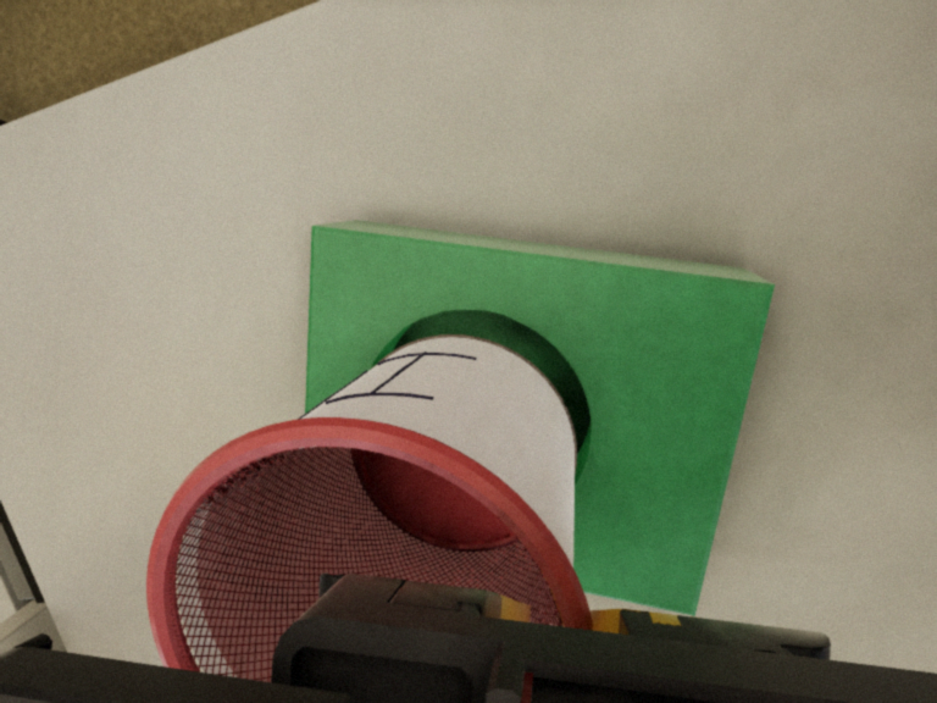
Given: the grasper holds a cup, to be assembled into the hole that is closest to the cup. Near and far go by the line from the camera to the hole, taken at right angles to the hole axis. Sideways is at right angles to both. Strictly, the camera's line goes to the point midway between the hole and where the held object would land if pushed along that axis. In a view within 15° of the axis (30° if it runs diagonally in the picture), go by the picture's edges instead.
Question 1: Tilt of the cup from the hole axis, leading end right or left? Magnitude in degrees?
0°
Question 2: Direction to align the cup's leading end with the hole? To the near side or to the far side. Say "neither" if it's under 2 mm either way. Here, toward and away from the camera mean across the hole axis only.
Near side
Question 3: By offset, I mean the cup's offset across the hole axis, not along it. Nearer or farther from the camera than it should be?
farther
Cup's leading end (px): (459, 446)
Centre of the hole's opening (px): (470, 426)
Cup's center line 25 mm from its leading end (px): (442, 478)
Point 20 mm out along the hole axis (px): (459, 447)
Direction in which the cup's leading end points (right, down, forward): [0.20, -0.25, 0.95]
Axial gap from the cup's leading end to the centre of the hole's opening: 10.5 mm
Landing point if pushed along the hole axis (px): (465, 435)
